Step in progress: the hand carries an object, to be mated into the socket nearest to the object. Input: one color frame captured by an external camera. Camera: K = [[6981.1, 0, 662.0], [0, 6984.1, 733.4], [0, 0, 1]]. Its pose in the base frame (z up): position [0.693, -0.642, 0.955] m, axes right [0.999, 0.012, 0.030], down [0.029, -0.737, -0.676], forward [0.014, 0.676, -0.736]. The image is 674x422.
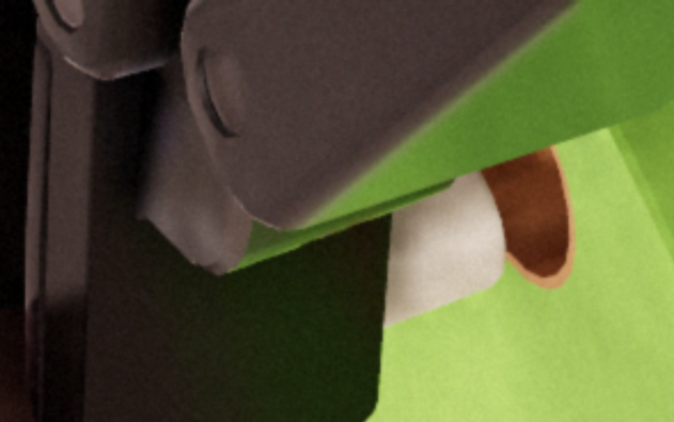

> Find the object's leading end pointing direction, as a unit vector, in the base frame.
[0.85, 0.53, -0.01]
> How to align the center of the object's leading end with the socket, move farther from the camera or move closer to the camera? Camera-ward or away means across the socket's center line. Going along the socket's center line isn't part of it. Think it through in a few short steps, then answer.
Leading end at (470, 210), socket at (510, 164)
Gap along the axis ≈ 2.7 mm
Pushed straight in, it lands at (508, 197)
Its miss has a component of 12.9 px farther from the camera
Scale that way ≈ 5.72 px/mm
Offset = 12.9 / 5.72 = 2.3 mm
=> closer
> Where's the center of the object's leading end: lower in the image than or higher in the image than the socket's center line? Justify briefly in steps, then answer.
Leading end at (470, 210), socket at (510, 164)
Gap along the axis ≈ 2.7 mm
Pushed straight in, it lands at (508, 197)
Its miss has a component of 29.4 px down in the image
Scale that way ≈ 15.66 px/mm
Offset = 29.4 / 15.66 = 1.9 mm
=> lower
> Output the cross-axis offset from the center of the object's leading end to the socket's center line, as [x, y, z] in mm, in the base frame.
[0.1, -0.1, 2.9]
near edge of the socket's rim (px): (552, 149)
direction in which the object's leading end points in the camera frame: [0.85, -0.36, 0.38]
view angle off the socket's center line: 68 degrees
